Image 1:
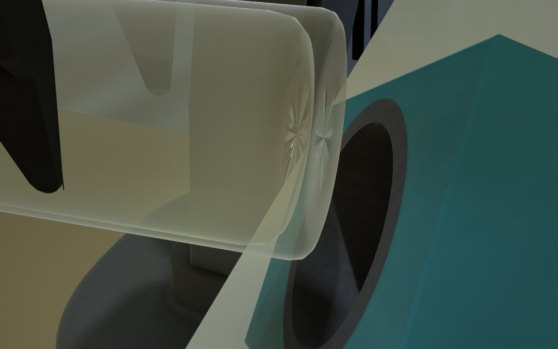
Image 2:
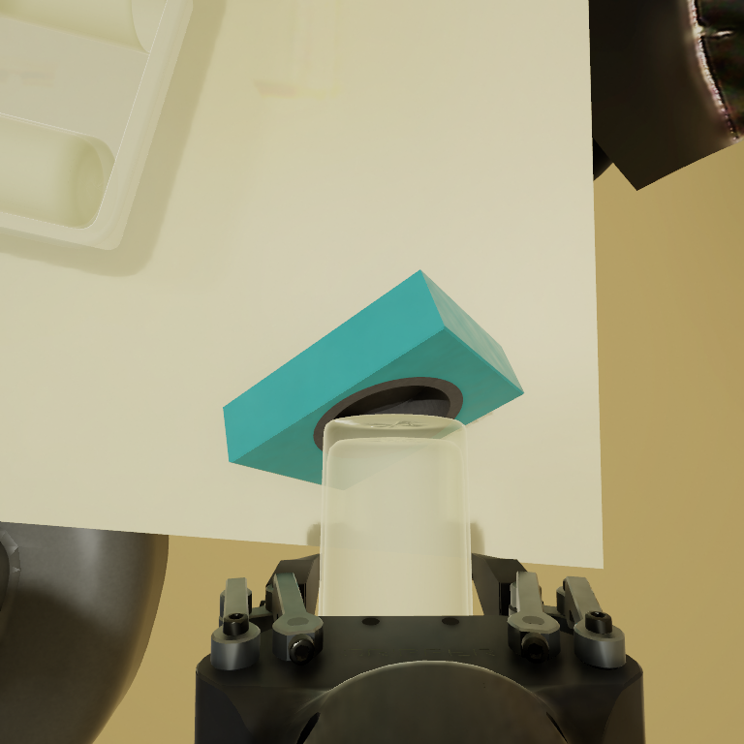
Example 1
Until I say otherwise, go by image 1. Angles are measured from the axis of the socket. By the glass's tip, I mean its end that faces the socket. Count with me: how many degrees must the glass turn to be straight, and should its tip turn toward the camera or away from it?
23 degrees, away from the camera.
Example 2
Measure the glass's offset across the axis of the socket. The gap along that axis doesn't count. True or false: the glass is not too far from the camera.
True
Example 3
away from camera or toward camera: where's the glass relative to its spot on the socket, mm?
toward camera, 10.9 mm
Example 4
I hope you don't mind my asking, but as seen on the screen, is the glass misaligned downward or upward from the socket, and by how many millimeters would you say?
Upward, 22.4 mm
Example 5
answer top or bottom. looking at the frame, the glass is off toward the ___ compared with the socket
top
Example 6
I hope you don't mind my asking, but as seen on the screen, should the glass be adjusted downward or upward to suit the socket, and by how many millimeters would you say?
Downward, 22.4 mm
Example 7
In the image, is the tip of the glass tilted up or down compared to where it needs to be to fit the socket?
up
